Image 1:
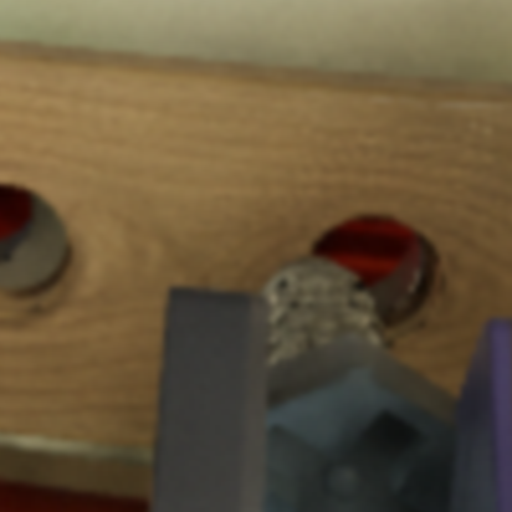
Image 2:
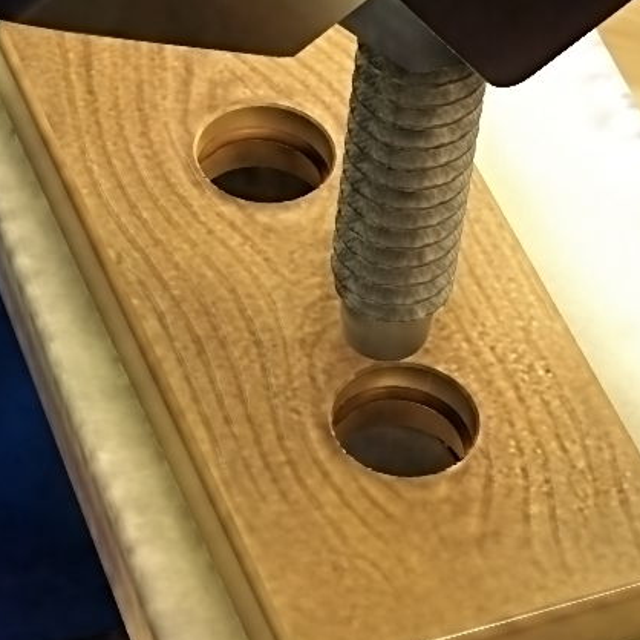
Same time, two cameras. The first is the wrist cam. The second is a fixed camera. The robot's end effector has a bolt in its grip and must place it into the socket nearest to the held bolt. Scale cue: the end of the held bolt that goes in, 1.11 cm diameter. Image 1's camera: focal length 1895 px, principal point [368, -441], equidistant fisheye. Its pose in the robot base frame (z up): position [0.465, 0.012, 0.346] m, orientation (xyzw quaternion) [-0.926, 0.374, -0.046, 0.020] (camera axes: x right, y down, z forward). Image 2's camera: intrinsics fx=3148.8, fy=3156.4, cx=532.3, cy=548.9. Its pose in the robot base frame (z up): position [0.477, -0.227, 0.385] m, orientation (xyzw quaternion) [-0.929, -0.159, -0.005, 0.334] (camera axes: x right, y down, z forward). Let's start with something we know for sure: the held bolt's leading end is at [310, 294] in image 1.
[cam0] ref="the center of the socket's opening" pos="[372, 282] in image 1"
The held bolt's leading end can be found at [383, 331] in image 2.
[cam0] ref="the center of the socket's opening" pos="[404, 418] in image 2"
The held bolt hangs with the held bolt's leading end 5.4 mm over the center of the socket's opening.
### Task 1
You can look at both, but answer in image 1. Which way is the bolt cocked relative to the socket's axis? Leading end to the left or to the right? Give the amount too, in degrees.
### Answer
left, 1°
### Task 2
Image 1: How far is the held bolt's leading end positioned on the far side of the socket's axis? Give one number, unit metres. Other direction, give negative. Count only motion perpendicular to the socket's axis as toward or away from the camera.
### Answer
-0.002
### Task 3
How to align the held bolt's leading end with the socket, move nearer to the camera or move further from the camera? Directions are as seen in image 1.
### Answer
further
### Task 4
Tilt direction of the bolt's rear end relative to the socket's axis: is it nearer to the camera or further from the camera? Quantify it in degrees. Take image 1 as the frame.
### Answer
nearer, 1°
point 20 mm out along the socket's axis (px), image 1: [388, 349]
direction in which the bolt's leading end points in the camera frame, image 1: [-0.08, 0.08, 0.99]
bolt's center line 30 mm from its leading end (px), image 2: [418, 95]
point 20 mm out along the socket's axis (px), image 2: [423, 270]
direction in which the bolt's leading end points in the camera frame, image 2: [-0.13, 0.61, 0.78]
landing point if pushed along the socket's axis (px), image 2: [379, 369]
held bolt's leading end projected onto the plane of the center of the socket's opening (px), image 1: [307, 278]
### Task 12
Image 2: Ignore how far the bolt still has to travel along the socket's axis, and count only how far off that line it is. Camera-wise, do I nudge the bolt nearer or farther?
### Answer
nearer
